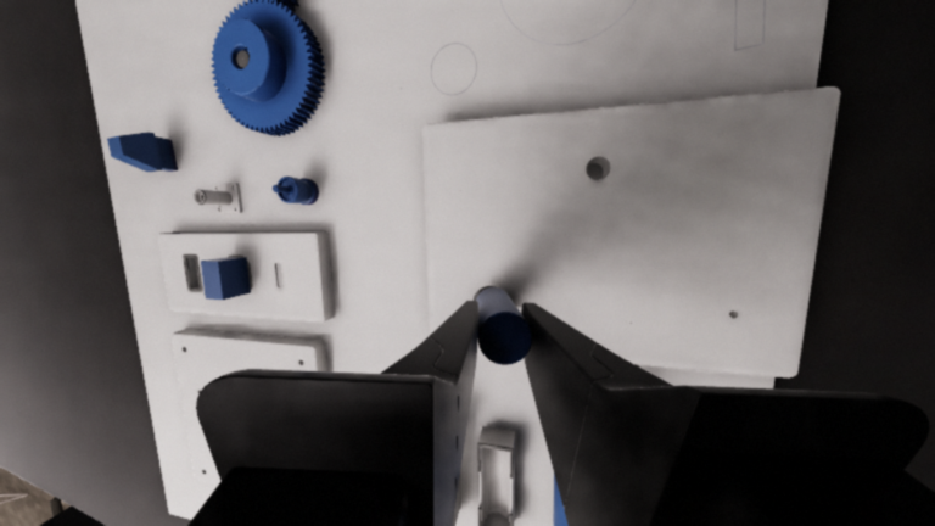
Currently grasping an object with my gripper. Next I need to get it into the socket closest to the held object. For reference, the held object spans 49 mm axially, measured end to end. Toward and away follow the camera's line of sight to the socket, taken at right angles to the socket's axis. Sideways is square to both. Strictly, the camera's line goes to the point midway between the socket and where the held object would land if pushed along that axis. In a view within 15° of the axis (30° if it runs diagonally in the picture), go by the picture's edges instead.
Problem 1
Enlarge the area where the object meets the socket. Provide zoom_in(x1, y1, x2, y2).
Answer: zoom_in(410, 260, 540, 390)
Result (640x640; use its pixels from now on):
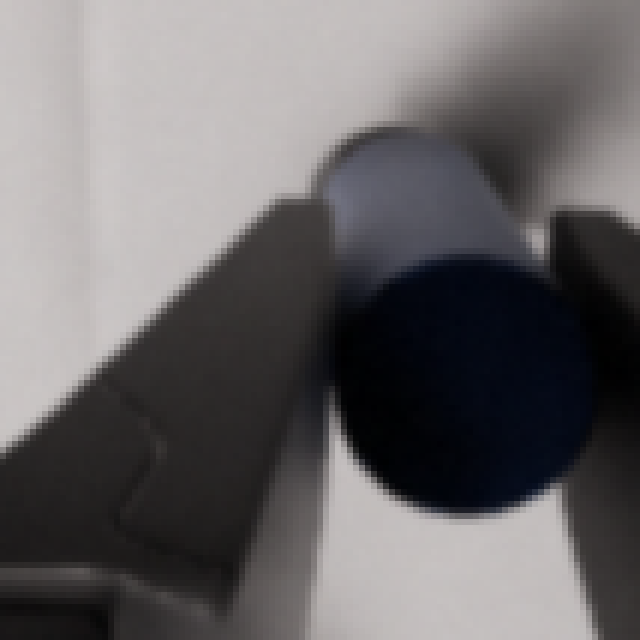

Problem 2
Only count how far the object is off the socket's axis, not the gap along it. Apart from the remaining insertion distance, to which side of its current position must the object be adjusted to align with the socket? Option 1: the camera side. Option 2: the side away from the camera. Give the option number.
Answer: 2

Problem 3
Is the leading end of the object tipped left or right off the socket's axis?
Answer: Left

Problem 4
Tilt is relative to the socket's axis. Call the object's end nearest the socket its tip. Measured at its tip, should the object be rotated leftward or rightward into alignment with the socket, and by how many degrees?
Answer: Rightward, 9.4°

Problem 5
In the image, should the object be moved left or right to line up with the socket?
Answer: Left

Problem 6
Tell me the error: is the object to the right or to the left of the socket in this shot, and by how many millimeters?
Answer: To the right, 1.0 millimeters

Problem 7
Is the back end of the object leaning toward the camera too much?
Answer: Yes

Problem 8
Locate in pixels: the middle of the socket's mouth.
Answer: (395, 215)

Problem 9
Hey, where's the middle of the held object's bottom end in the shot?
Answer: (407, 217)

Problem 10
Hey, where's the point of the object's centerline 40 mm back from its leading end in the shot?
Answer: (456, 343)

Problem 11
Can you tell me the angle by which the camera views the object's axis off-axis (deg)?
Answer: 12.6°

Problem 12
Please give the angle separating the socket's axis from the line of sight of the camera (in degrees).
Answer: 18.4°

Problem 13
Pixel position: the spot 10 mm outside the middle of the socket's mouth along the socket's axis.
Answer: (378, 246)

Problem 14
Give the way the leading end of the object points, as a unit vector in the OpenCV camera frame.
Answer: [0.01, -0.07, 1.00]

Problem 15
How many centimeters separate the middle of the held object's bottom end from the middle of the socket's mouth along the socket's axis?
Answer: 0.26 cm

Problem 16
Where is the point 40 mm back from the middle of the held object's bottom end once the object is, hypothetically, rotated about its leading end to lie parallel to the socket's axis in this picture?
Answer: (317, 384)

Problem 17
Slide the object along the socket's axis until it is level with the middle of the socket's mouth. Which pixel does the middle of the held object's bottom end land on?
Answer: (411, 209)
